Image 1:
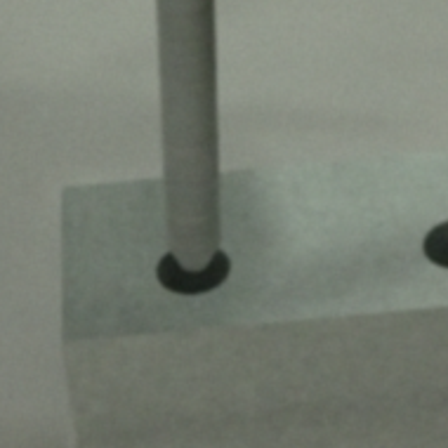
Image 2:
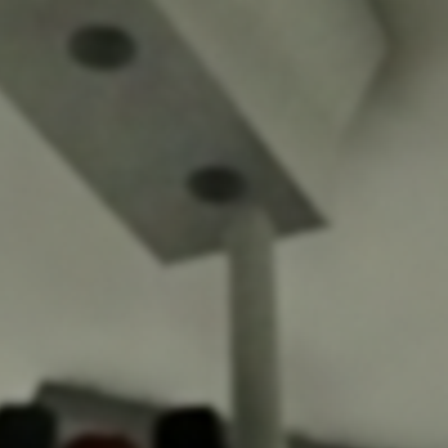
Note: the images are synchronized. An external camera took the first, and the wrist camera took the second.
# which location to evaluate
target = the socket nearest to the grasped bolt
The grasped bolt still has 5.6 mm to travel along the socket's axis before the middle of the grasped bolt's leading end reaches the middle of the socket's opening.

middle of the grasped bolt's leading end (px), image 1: [194, 262]
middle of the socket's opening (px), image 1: [193, 268]
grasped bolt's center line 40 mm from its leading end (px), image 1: [185, 5]
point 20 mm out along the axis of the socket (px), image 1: [173, 132]
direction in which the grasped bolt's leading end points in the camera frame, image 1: [0.02, 0.67, 0.74]
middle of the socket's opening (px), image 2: [217, 185]
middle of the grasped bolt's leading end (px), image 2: [249, 209]
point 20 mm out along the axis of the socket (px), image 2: [208, 318]
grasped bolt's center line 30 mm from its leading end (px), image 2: [256, 405]
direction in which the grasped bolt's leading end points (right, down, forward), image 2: [0.00, -0.70, 0.72]
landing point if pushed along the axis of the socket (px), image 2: [251, 173]
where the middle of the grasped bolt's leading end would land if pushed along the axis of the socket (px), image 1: [199, 300]
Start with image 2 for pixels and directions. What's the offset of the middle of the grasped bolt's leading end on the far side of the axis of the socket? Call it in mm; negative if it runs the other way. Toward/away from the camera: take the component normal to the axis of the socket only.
-3.0
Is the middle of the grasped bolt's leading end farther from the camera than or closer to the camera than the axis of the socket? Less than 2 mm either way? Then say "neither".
closer
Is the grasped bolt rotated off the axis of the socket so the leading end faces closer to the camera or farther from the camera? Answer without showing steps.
farther
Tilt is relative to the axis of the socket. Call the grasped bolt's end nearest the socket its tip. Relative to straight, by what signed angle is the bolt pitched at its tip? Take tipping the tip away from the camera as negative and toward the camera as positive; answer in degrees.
-7°
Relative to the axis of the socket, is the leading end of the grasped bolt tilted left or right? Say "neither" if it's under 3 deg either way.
left
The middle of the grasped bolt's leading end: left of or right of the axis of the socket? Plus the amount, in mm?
right, 4.3 mm
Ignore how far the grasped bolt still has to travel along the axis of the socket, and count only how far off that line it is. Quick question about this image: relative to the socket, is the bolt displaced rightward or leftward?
It's displaced rightward.
